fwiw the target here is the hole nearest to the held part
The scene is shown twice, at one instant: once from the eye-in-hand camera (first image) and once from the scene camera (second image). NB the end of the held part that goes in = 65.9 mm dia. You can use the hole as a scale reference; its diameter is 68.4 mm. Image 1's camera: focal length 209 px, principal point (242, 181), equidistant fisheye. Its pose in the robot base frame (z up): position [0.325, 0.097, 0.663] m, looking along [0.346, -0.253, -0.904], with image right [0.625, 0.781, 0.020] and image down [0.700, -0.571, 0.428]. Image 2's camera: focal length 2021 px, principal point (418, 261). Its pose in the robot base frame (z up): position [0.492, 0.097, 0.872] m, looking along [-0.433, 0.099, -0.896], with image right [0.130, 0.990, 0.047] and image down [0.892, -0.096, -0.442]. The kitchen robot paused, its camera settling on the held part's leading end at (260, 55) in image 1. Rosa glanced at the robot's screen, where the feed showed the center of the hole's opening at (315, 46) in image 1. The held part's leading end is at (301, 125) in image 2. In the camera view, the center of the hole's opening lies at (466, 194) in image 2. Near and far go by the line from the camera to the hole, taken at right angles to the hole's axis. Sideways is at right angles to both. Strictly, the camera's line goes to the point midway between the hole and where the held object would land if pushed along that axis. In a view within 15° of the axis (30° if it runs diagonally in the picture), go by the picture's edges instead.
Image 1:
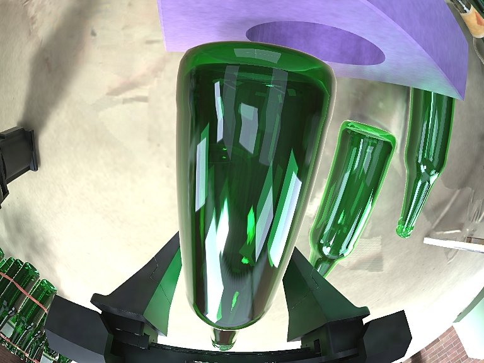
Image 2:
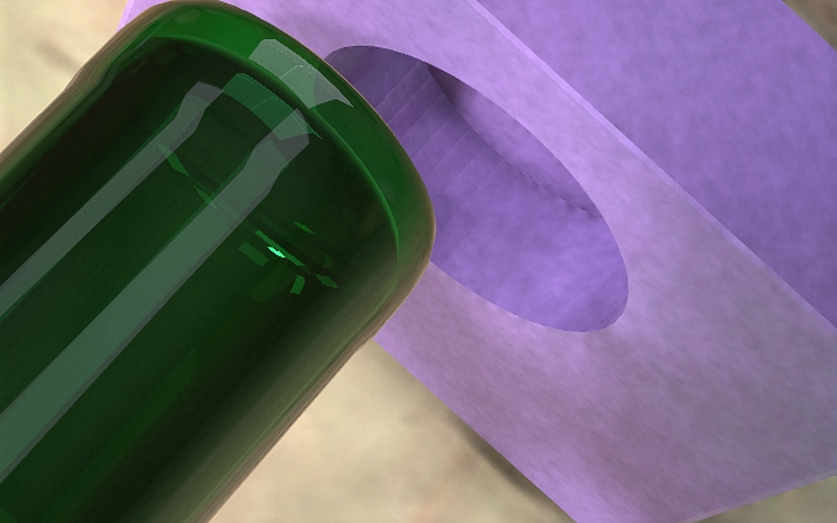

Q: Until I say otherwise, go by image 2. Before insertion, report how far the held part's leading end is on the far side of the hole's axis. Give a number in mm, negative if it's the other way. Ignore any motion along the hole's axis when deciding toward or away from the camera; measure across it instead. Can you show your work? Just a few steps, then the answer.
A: Image 2: leading end at (301, 125), hole at (466, 194)
Image 1: leading end at (260, 55), hole at (315, 46)
Let g be the gap along the axis, d the offset away from image 2's camera, and s the offset to the right in image 2
s ≈ -29.0 mm
In image 2 it looks 9.8 mm out along the axis: 0.91 g + 0.41 d + 0.02 s = 9.8
In image 1 it looks -22.2 mm across the axis (right is positive): -0.6 d + 0.8 s = -22.2
Solving: g = 12.2 mm, d = -1.7 mm
Answer: -1.7
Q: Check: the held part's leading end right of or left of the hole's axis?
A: left
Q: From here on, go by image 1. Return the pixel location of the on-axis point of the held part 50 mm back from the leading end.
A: (246, 165)
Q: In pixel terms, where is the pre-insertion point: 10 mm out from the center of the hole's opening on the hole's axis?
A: (313, 65)
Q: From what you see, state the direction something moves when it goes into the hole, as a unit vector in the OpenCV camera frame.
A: [0.11, -0.90, -0.42]
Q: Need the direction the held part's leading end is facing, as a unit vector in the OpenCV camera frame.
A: [0.11, -0.90, -0.43]
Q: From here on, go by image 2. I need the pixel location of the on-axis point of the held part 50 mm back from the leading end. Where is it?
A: (106, 334)
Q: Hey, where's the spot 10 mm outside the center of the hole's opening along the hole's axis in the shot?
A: (431, 233)
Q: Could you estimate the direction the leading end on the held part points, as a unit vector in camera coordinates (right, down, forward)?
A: [0.61, -0.70, 0.37]
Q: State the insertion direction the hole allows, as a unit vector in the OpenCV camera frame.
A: [0.61, -0.70, 0.38]
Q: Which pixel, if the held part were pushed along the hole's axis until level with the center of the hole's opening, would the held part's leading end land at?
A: (345, 78)
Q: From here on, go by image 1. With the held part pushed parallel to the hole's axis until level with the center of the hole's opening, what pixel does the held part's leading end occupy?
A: (263, 29)
